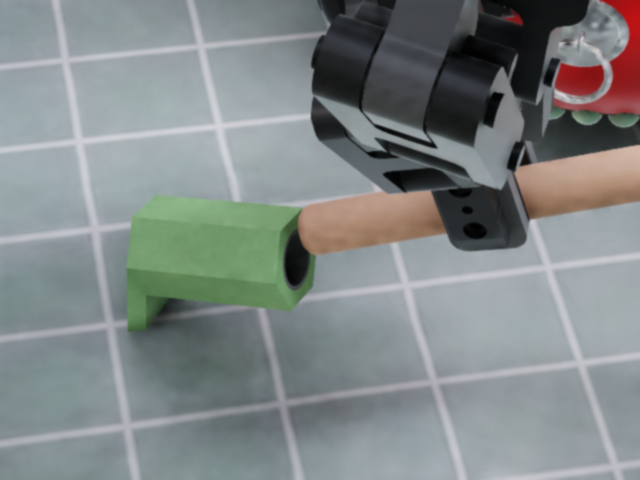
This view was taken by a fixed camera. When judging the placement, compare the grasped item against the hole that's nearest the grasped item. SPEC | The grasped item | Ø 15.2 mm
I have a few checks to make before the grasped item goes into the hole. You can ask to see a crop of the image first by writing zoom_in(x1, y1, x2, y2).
zoom_in(250, 100, 490, 340)
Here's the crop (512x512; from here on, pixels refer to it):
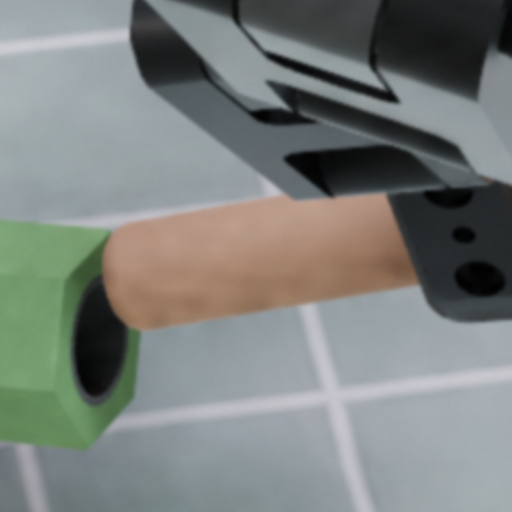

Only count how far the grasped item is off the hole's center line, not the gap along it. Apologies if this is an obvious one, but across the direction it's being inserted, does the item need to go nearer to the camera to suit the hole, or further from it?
further

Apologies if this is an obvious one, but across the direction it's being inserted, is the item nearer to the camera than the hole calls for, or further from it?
nearer

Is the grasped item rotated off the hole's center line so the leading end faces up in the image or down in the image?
down

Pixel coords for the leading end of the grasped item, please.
(119, 280)

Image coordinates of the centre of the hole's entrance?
(100, 339)

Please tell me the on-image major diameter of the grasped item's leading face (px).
102 px

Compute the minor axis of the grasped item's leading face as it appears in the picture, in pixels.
44 px

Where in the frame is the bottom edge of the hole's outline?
(94, 397)

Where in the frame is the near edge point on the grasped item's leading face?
(96, 277)

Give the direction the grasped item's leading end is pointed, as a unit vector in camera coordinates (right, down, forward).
[-0.89, 0.15, 0.43]

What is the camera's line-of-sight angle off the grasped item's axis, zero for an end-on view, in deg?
64 deg

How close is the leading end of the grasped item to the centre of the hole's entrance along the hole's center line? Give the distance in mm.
4.6 mm

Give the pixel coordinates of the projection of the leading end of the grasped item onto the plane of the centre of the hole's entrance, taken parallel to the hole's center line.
(88, 277)
